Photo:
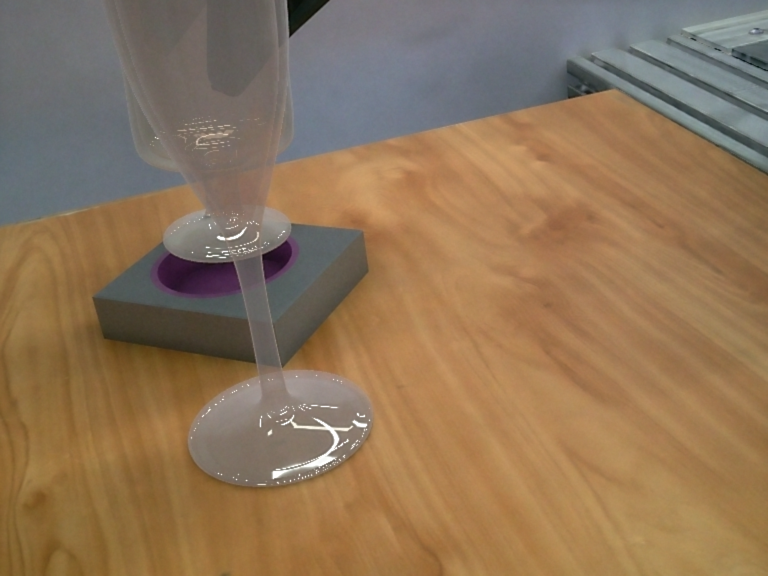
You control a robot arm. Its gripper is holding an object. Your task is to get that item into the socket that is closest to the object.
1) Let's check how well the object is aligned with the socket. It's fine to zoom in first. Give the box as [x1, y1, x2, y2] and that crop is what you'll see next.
[120, 110, 370, 360]
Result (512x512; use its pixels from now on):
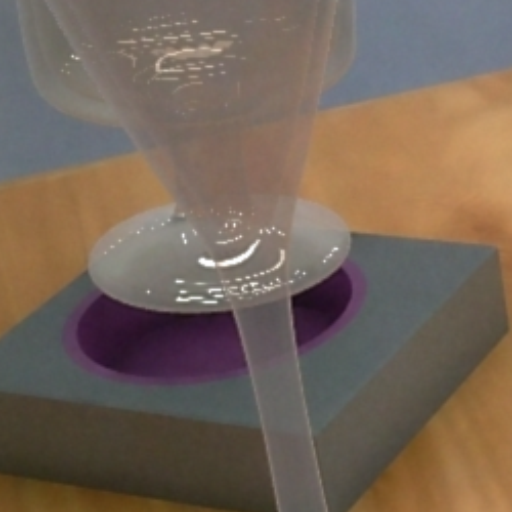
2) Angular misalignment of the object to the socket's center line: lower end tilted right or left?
left
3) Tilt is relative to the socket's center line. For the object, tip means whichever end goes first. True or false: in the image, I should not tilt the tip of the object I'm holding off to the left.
True
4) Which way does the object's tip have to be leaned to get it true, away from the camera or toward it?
Away
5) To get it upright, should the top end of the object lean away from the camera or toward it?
toward
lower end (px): (221, 260)
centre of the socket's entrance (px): (214, 308)
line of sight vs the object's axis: 67 degrees
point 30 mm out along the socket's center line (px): (188, 185)
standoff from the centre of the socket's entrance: 11.6 mm
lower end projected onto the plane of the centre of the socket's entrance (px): (231, 307)
